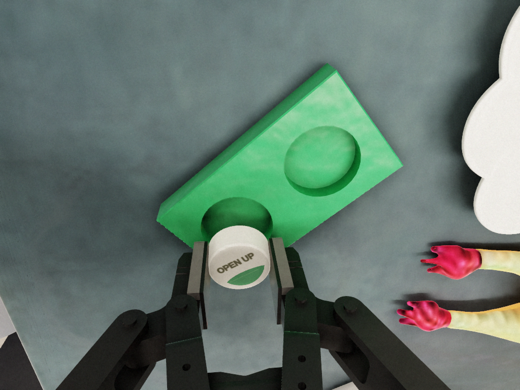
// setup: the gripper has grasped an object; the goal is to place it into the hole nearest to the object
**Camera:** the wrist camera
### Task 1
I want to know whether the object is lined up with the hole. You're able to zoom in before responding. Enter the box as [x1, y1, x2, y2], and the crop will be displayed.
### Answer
[190, 150, 340, 300]
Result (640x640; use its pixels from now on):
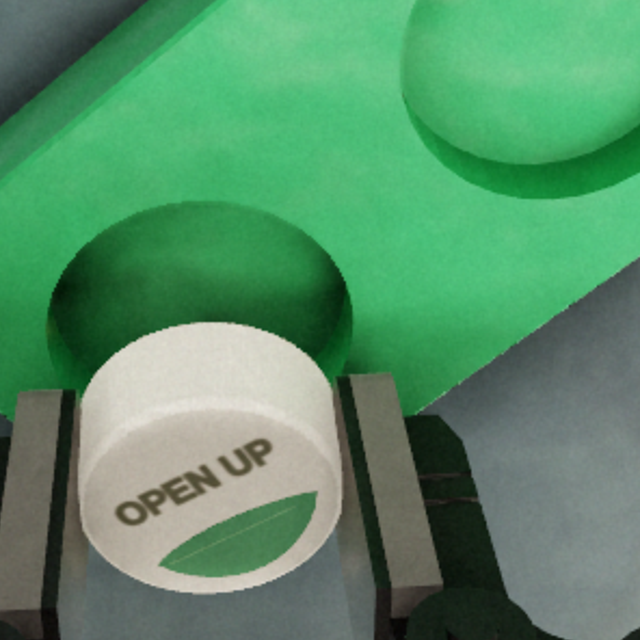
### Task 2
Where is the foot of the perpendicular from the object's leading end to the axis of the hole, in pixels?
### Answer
(201, 347)
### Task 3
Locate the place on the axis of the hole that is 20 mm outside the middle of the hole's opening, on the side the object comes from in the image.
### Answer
(206, 439)
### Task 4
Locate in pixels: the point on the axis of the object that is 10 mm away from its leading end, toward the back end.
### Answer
(210, 480)
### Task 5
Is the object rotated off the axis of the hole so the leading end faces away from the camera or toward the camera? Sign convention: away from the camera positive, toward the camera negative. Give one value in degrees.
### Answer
-3.2
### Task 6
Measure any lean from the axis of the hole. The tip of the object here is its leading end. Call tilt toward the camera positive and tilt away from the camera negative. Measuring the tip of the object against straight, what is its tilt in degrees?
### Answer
+3.2°
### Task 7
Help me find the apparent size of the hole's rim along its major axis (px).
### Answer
307
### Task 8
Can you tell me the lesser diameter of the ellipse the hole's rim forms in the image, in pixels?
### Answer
249
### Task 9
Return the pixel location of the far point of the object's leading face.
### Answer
(213, 514)
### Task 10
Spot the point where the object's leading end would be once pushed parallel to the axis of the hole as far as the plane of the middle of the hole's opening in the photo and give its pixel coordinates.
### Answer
(207, 406)
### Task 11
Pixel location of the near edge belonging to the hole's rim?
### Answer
(194, 200)
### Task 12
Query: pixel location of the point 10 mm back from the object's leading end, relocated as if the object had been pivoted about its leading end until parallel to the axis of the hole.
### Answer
(211, 477)
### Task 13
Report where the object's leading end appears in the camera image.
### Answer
(208, 422)
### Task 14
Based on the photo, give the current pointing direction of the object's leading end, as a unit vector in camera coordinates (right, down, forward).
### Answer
[-0.08, -0.55, 0.83]
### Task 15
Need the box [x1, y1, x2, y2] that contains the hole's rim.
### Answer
[46, 200, 353, 451]
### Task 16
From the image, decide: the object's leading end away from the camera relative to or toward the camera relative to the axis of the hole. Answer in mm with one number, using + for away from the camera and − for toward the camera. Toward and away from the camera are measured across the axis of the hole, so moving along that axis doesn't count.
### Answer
11.3
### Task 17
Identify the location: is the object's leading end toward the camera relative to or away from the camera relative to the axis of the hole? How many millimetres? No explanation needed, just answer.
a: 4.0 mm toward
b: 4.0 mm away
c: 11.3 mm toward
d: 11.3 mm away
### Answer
d
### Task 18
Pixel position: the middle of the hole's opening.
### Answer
(201, 332)
